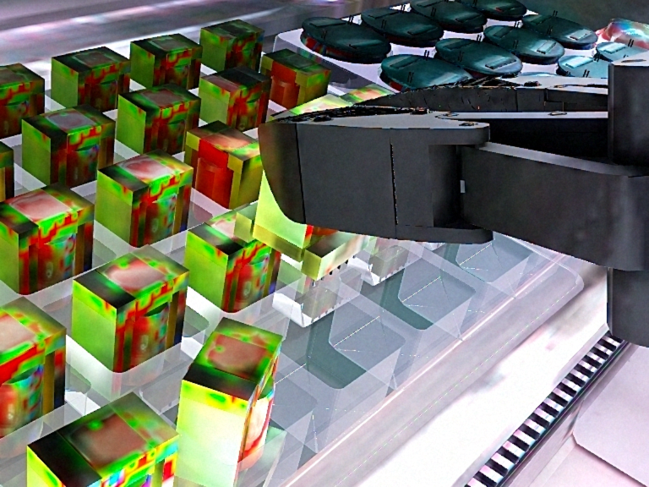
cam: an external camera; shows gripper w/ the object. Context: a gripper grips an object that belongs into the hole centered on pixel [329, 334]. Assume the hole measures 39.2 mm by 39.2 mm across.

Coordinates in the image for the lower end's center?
[299, 252]
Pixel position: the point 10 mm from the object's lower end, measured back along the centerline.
[304, 228]
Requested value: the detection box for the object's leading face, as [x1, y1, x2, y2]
[241, 220, 355, 286]
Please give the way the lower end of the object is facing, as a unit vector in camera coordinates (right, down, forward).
[-0.18, 0.83, 0.53]
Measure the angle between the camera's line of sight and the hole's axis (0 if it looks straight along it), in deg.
52
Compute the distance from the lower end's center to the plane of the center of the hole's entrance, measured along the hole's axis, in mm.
20.7
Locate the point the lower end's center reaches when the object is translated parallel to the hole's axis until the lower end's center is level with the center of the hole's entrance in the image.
[289, 299]
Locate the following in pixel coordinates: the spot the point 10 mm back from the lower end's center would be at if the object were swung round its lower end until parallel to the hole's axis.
[304, 228]
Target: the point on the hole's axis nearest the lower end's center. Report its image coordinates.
[340, 286]
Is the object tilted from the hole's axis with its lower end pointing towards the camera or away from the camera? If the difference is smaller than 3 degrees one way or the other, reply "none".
none
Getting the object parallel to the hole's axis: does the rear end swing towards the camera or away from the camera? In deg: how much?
0 degrees
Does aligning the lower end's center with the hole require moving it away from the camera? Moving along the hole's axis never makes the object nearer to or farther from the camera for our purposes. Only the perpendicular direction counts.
no
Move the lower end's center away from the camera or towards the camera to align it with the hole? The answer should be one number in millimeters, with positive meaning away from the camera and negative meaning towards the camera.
-15.0
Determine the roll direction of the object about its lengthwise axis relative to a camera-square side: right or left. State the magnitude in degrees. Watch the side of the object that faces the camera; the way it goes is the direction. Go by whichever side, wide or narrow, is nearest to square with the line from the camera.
30 degrees left
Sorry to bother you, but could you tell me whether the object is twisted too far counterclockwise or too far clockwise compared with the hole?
Counterclockwise
